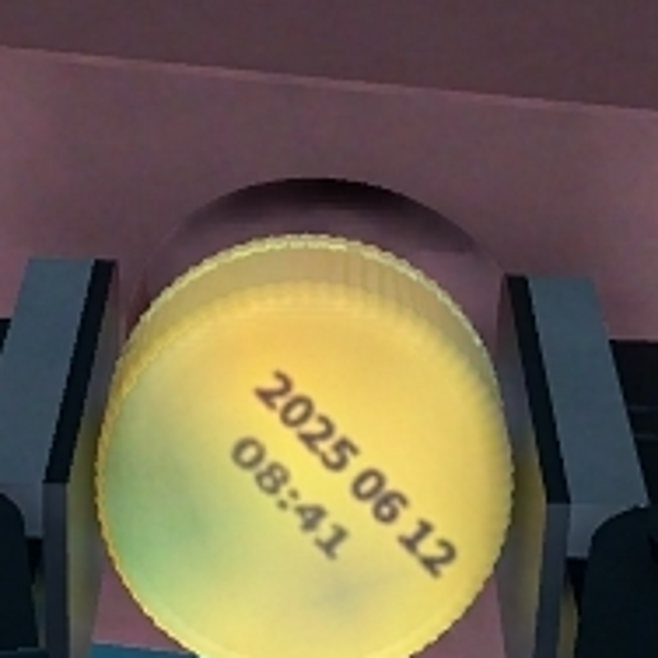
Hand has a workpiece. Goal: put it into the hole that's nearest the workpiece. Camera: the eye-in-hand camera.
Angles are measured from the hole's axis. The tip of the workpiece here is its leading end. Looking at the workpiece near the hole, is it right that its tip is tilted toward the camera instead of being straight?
No
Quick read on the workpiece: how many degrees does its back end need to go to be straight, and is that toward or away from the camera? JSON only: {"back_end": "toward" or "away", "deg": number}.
{"back_end": "away", "deg": 21}
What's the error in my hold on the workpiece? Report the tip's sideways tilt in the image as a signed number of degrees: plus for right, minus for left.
-3°
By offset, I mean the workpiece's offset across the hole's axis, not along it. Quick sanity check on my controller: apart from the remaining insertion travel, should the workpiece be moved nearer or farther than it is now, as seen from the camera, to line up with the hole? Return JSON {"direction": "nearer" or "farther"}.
{"direction": "farther"}
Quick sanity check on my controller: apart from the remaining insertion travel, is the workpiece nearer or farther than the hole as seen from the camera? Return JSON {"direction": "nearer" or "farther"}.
{"direction": "nearer"}
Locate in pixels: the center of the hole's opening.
(326, 355)
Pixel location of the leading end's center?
(304, 427)
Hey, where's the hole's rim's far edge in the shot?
(292, 513)
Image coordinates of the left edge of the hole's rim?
(126, 311)
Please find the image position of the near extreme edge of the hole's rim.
(364, 183)
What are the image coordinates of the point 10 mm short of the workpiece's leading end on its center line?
(304, 464)
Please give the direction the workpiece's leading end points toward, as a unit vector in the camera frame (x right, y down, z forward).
[0.02, -0.18, 0.98]
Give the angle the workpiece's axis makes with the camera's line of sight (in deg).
16
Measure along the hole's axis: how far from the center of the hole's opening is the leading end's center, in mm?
16.3 mm
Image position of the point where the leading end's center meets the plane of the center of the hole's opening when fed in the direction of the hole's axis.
(329, 313)
